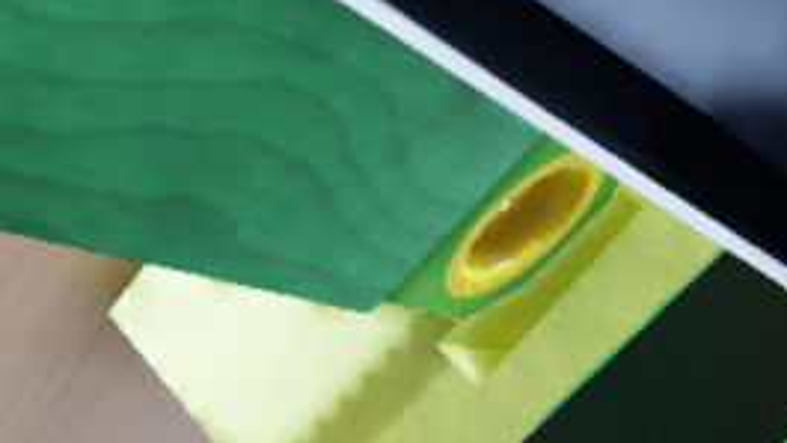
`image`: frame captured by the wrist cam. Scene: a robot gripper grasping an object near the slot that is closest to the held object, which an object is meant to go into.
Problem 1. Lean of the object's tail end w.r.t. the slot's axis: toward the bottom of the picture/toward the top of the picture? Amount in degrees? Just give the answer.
4° up
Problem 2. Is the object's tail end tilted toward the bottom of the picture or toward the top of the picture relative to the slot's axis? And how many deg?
4° up
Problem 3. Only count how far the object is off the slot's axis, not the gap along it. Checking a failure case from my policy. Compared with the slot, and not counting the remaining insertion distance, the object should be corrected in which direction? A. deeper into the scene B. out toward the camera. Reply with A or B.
A
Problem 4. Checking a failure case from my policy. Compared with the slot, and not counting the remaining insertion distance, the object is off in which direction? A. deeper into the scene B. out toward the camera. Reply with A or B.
B
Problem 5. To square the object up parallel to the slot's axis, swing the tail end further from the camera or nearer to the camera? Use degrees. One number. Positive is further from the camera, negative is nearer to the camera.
1
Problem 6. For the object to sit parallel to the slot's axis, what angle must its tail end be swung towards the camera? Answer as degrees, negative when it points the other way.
-1
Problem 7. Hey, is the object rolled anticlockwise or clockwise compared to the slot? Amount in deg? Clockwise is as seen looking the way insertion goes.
2° clockwise
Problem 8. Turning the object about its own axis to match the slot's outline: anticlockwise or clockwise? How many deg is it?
2° anticlockwise
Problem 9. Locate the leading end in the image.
(549, 224)
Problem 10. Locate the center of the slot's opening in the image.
(535, 278)
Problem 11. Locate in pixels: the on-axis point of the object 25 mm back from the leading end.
(467, 190)
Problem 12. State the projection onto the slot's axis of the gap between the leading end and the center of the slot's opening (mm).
3
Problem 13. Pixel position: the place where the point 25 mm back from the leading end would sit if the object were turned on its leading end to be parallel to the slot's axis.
(459, 207)
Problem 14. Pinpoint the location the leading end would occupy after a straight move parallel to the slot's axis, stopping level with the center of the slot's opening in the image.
(559, 227)
